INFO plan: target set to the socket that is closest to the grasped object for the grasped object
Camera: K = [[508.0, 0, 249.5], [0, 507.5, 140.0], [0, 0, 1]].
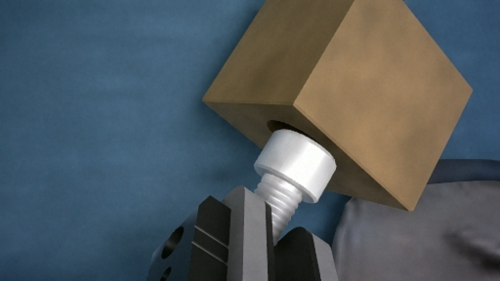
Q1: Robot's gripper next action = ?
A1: Move the grasped object 2.7 mm left and 8.9 mm away from the camera. Then push it straight in.
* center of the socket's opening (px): (296, 139)
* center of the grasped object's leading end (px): (306, 147)
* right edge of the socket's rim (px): (327, 157)
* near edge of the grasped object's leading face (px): (312, 138)
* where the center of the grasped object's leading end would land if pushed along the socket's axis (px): (312, 136)
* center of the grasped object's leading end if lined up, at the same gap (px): (290, 150)
